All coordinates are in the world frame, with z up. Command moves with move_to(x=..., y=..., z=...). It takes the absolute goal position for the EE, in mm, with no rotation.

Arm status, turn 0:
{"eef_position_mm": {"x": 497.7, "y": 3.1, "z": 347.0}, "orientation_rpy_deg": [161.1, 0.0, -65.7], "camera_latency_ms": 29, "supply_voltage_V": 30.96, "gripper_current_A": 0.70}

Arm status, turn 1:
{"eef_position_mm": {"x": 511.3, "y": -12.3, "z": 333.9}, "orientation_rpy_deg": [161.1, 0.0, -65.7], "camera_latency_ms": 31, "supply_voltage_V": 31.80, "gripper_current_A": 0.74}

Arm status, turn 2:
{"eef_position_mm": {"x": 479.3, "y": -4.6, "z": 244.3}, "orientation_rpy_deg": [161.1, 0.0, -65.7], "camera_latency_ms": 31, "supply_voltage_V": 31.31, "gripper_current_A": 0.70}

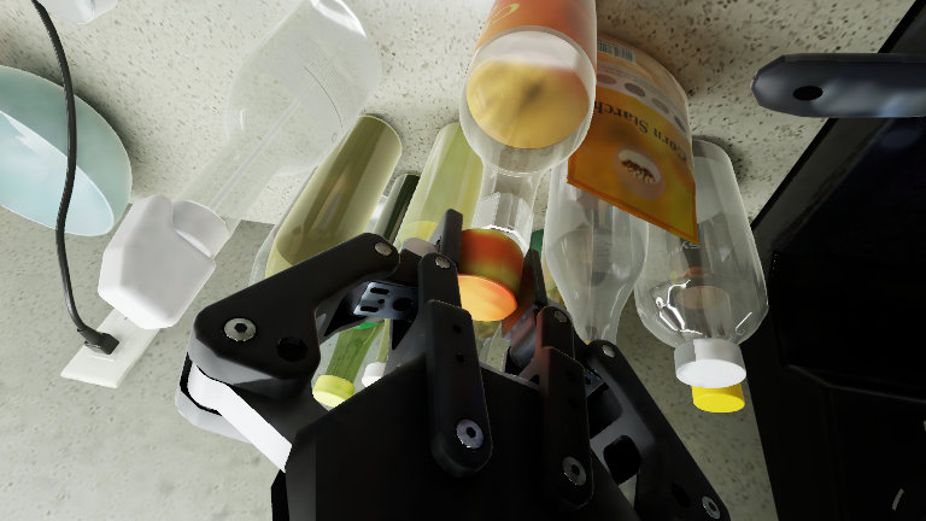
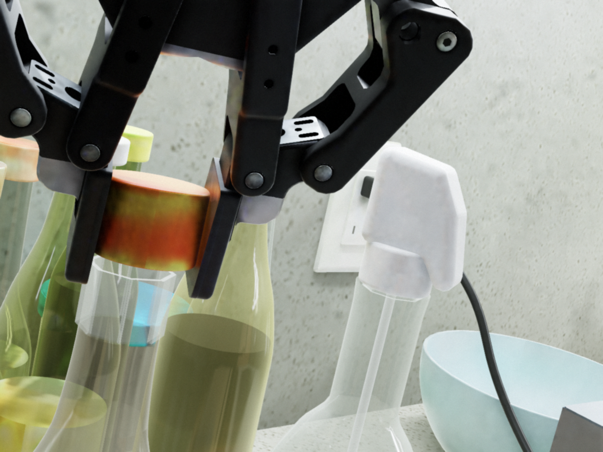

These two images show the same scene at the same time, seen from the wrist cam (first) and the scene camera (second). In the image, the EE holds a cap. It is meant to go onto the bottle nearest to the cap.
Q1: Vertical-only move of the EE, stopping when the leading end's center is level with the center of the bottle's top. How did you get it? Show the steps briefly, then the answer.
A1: Now at {"x": 479.3, "y": -4.6, "z": 244.3}
Move by {"x": 0.0, "y": 0.0, "z": -2.6}
x: 479.3 + 0.0 = 479.3
y: -4.6 + 0.0 = -4.6
z: 244.3 - 2.6 = 241.7
Answer: move_to(x=479.3, y=-4.6, z=241.7)

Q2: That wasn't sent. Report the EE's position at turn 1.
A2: {"x": 511.3, "y": -12.3, "z": 333.9}

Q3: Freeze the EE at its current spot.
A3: move_to(x=479.3, y=-4.6, z=244.3)
